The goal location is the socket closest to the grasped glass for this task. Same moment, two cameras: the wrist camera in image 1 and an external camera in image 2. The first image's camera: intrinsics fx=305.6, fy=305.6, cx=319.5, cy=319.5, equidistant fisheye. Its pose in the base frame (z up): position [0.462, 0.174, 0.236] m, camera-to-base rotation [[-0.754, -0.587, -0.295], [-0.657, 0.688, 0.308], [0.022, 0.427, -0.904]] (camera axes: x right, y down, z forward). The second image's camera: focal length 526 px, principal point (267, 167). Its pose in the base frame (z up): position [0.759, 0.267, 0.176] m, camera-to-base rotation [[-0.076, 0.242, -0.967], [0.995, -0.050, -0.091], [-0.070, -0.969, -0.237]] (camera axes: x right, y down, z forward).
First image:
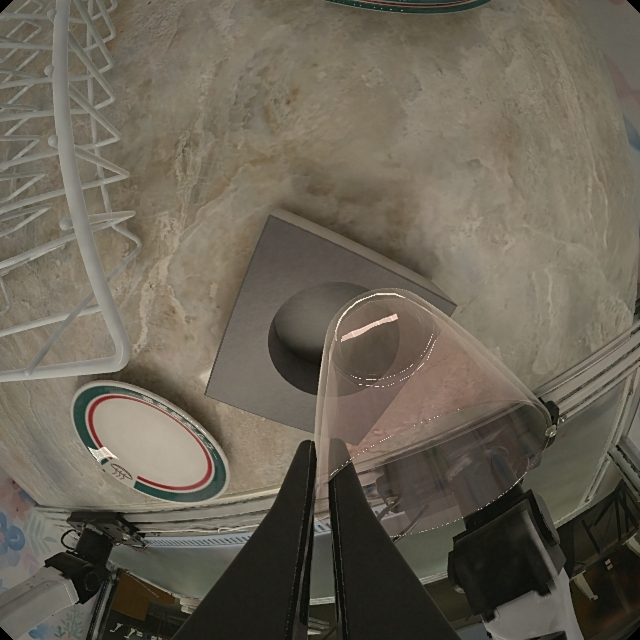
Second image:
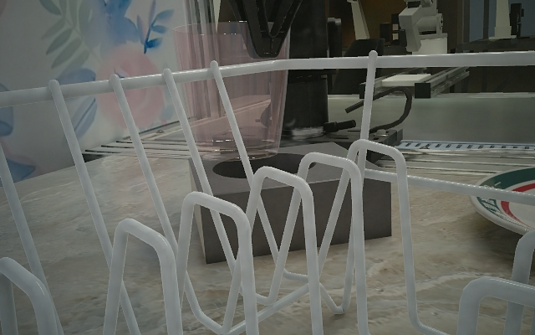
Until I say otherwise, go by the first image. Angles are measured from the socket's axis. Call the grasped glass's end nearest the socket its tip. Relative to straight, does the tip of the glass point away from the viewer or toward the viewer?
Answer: toward
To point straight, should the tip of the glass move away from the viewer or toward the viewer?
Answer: away
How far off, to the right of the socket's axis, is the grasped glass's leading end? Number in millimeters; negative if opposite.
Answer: 25.9
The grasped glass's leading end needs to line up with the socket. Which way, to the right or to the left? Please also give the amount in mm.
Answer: left, 25.9 mm
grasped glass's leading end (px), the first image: (381, 339)
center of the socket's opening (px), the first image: (334, 345)
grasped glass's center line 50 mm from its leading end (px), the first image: (409, 405)
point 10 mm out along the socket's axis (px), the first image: (335, 355)
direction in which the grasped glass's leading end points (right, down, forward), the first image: [-0.07, -0.49, 0.87]
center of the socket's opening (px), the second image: (264, 164)
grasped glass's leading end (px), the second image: (237, 155)
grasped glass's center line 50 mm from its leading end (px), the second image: (234, 86)
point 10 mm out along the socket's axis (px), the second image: (263, 150)
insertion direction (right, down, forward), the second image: [0.07, 0.97, 0.24]
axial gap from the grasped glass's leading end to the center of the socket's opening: 4.5 mm
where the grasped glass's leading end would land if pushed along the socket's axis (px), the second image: (237, 161)
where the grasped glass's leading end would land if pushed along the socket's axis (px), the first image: (380, 335)
